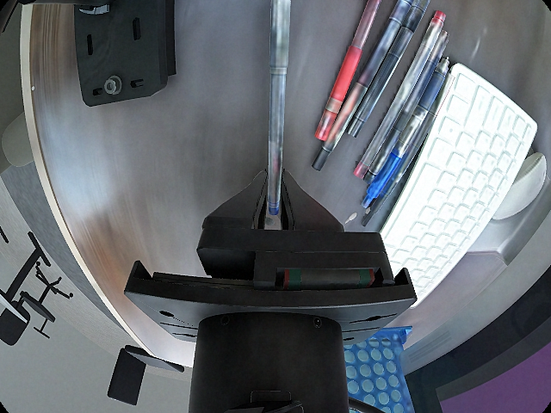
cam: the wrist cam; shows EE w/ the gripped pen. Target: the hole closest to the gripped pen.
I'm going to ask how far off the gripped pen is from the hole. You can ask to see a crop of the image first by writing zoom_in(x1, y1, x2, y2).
zoom_in(230, 160, 330, 260)
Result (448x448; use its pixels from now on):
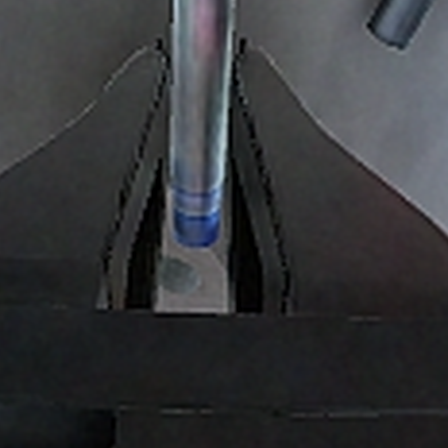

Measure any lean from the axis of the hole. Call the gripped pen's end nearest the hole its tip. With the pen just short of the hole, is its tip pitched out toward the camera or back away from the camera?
Back away from the camera

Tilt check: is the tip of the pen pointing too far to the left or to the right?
right

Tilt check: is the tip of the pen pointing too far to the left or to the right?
right
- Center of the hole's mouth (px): [174, 275]
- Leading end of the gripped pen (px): [195, 235]
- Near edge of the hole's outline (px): [167, 290]
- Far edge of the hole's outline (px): [181, 260]
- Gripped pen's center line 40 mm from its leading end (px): [203, 15]
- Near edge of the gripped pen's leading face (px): [190, 249]
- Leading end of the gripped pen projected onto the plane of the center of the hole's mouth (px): [173, 284]
